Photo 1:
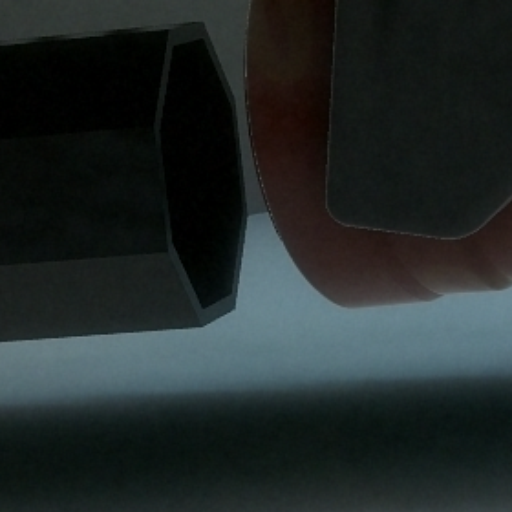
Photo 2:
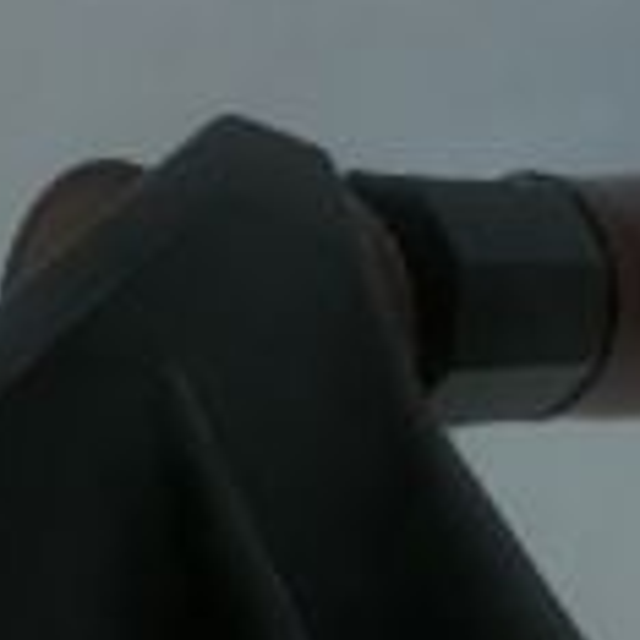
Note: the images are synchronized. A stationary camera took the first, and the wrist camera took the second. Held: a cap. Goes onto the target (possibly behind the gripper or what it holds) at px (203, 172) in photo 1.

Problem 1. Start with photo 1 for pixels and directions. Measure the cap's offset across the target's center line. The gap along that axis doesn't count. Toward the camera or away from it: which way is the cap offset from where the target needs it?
Away
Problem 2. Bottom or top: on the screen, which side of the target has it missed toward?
top
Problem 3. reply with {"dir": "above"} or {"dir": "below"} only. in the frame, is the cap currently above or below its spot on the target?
{"dir": "above"}
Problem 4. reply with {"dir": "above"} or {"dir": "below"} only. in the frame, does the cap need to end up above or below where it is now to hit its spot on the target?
{"dir": "below"}
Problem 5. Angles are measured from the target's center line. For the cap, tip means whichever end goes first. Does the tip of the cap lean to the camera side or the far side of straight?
It leans to the far side, by 7°.
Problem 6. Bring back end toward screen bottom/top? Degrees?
Toward screen bottom, 3°
